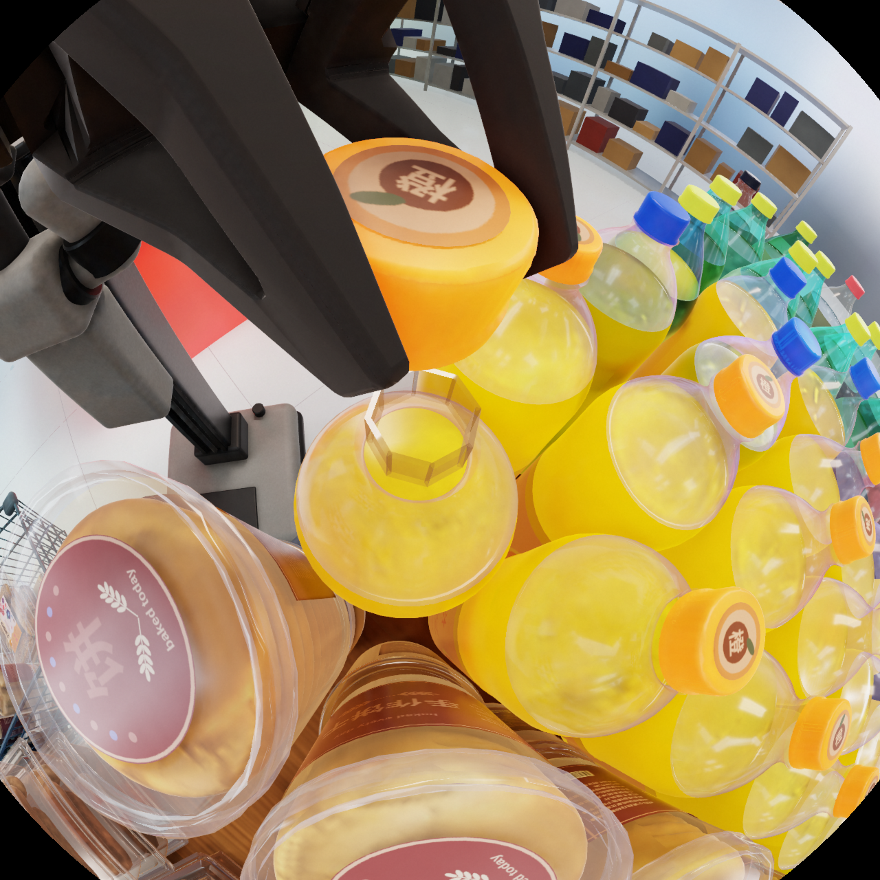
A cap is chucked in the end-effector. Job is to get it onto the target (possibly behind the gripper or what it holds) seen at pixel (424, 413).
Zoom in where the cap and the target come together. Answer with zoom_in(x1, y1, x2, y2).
zoom_in(240, 140, 660, 560)
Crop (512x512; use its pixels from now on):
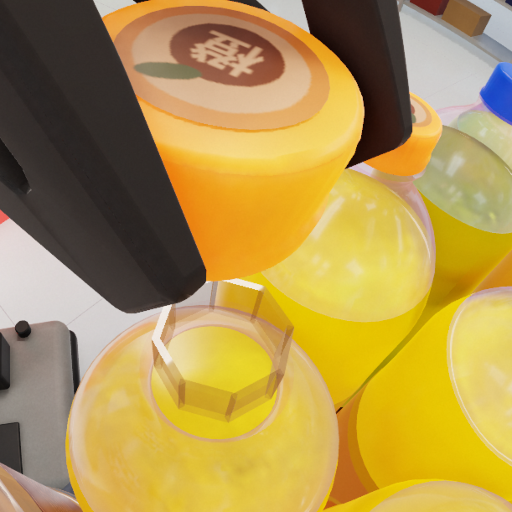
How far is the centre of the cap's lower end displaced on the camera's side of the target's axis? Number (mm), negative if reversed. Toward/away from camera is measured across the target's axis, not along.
-2.6
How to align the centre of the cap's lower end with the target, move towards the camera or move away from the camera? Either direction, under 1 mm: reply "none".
towards
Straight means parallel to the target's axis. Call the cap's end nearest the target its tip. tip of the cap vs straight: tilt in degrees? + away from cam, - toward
+5°
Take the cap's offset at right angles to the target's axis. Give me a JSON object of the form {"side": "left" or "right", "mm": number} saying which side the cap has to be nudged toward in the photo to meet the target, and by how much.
{"side": "right", "mm": 7.2}
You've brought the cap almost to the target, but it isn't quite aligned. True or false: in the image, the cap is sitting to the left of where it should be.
True
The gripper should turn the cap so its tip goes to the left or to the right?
So the tip goes to the right.
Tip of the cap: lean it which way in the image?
Right
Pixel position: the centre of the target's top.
(224, 332)
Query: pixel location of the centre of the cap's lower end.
(195, 167)
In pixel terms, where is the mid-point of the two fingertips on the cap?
(287, 215)
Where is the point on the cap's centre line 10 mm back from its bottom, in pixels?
(211, 105)
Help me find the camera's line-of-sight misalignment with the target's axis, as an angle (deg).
28
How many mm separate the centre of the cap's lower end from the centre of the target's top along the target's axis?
35.8 mm
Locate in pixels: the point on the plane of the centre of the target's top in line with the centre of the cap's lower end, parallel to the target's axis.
(186, 315)
